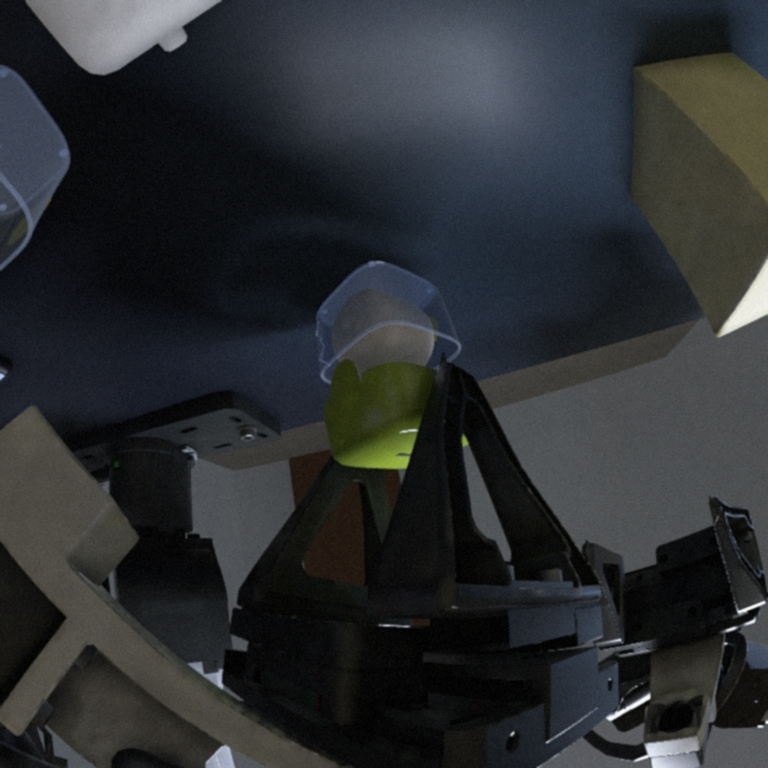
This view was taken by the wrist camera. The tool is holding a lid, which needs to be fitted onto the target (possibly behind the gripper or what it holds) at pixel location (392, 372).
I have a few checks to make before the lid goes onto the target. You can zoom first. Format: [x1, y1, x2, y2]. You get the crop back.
[310, 300, 470, 460]
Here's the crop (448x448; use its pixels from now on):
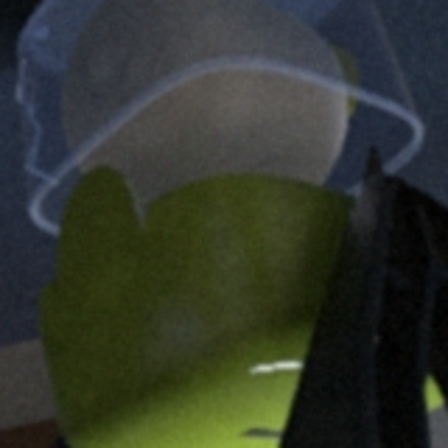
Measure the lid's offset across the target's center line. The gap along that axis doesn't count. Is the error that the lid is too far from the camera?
No
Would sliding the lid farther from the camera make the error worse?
No
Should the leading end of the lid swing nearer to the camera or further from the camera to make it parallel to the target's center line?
nearer
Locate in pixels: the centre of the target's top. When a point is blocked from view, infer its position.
[229, 203]
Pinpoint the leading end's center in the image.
[230, 209]
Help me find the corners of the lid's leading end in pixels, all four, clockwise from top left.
[65, 190], [105, 154], [370, 225], [327, 252]
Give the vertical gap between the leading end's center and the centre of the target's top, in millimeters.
2.8 mm
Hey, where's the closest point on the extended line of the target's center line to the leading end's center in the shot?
[234, 221]
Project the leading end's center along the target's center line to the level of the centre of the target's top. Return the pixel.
[226, 190]
